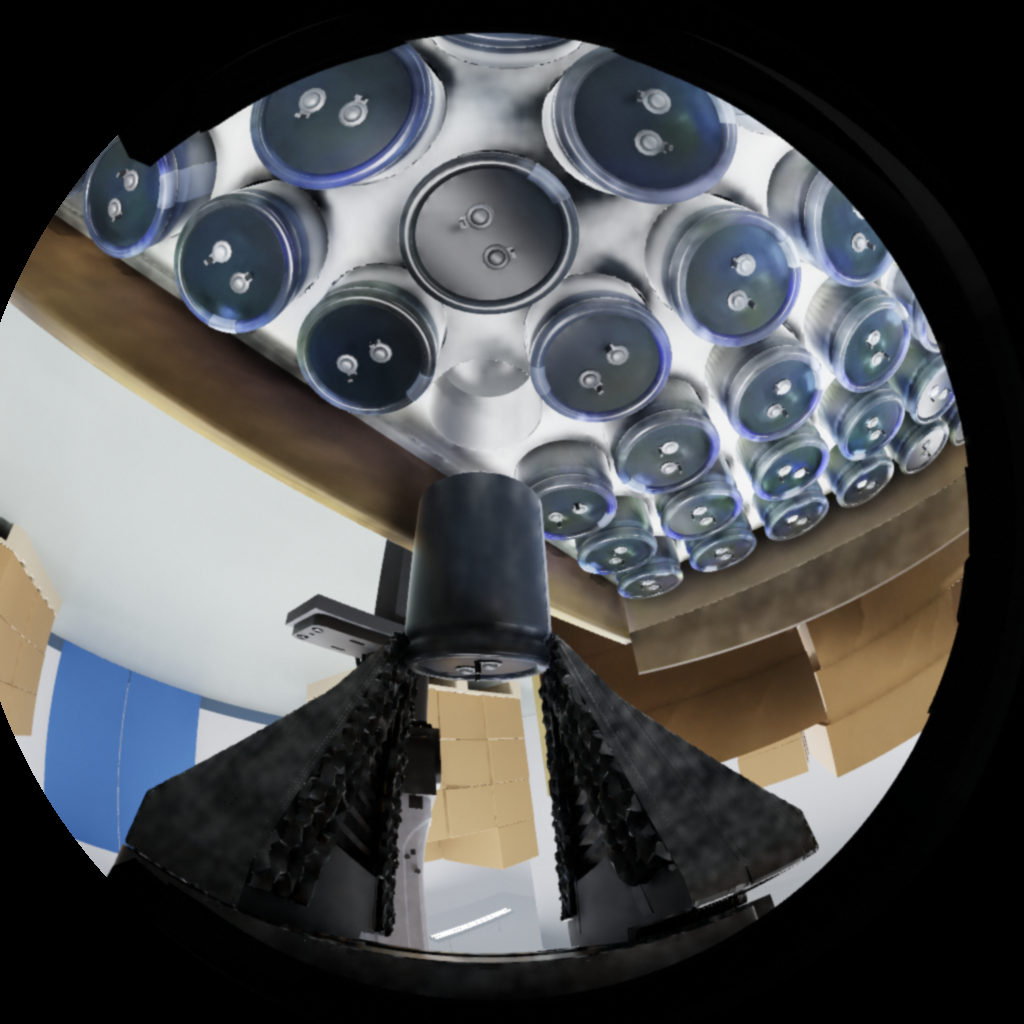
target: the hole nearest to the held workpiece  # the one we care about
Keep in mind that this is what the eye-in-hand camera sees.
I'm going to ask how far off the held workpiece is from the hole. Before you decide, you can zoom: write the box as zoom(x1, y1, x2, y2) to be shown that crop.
zoom(130, 280, 670, 820)
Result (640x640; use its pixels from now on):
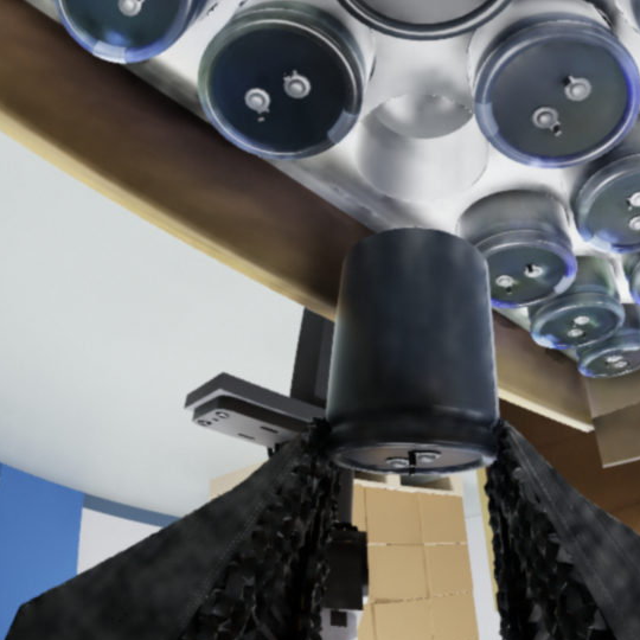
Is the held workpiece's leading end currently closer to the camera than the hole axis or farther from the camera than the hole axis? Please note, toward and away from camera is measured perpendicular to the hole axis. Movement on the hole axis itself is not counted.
farther
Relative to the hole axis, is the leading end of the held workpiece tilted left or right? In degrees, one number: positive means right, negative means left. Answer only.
-0.5
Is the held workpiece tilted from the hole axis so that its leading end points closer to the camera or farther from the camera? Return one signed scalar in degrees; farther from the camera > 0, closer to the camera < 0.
-1.9
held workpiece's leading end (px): [415, 270]
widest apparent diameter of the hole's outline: 136 px
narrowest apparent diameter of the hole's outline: 106 px
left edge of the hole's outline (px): [352, 151]
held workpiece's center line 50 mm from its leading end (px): [412, 463]
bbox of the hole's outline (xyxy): [352, 95, 488, 202]
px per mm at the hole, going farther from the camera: 2.7
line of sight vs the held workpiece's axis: 55.2 deg
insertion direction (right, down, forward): [-0.02, -0.81, 0.59]
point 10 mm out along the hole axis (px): [419, 176]
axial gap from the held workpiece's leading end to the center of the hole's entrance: 31.5 mm
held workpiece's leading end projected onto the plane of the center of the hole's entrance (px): [418, 189]
